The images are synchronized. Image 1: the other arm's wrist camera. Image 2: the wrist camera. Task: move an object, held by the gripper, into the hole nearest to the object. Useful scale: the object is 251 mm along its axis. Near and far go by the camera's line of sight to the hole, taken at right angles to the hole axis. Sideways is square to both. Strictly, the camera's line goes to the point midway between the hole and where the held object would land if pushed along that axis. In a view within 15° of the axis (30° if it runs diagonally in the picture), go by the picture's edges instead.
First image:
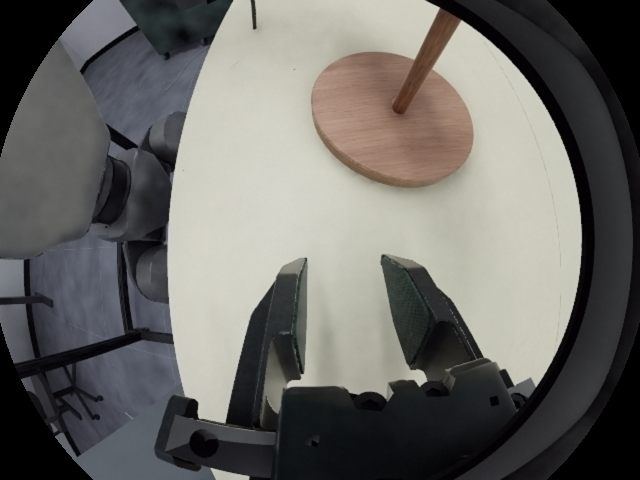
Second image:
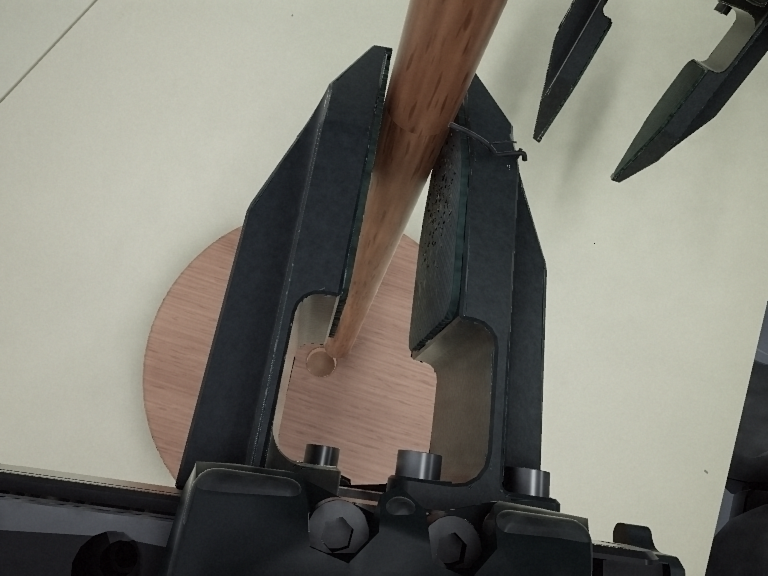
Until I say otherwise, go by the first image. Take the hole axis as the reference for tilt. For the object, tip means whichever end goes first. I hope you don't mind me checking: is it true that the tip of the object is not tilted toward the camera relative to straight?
Yes

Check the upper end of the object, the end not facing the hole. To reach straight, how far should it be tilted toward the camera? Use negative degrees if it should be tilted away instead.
-4°

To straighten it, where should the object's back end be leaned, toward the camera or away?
It should be leaned away from the camera.

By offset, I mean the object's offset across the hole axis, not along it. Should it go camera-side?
No.

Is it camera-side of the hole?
Yes.

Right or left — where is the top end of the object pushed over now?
It is pushed over to the right.

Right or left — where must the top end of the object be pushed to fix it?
It must be pushed to the left.
